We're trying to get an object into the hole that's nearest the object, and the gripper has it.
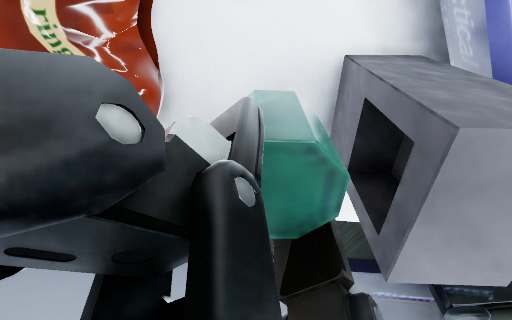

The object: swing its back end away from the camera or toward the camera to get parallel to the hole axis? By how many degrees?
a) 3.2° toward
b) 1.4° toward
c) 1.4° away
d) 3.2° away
d
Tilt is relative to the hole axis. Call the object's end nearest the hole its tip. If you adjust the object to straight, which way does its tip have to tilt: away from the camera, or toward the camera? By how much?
Toward the camera, 3.2 degrees
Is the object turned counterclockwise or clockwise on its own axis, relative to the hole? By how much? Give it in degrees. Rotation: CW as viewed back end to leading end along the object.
1.3° clockwise
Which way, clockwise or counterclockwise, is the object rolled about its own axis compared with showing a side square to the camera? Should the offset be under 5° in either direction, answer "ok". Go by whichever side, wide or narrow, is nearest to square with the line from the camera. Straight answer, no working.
Clockwise
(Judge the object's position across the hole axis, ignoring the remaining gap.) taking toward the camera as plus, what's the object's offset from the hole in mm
+13.7 mm
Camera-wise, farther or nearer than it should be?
Nearer
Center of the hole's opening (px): (371, 161)
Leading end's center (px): (327, 159)
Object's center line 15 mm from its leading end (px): (285, 158)
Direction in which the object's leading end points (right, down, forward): [1.00, 0.02, 0.03]
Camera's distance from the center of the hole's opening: 11.2 cm
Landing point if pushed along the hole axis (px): (388, 161)
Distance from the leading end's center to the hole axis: 13.7 mm
